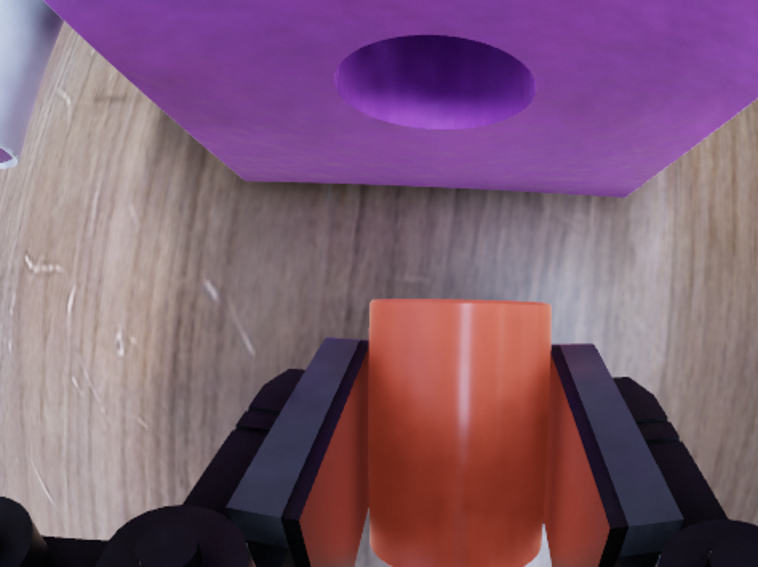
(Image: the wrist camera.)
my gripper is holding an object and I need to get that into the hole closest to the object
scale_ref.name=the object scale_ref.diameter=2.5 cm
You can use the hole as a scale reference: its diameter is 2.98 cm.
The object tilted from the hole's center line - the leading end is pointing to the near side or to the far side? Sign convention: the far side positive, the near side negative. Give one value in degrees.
-1.1

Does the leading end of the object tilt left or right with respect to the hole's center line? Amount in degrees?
1.0° left

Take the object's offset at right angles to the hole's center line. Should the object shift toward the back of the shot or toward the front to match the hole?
Toward the front

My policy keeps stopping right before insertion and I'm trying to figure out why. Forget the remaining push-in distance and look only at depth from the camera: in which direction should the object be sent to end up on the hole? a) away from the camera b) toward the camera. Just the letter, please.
b

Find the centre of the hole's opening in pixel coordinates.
[434, 90]

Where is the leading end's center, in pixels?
[460, 303]

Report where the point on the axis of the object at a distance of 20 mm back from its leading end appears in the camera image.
[457, 444]

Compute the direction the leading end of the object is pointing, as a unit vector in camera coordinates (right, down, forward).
[0.02, -0.99, 0.17]

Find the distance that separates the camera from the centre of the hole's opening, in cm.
7.5 cm

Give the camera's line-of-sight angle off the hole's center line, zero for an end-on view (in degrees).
62.5

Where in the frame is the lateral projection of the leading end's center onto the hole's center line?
[423, 300]

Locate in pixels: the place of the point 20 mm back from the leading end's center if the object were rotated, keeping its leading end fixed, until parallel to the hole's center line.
[455, 445]

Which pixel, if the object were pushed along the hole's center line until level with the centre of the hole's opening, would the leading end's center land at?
[467, 99]
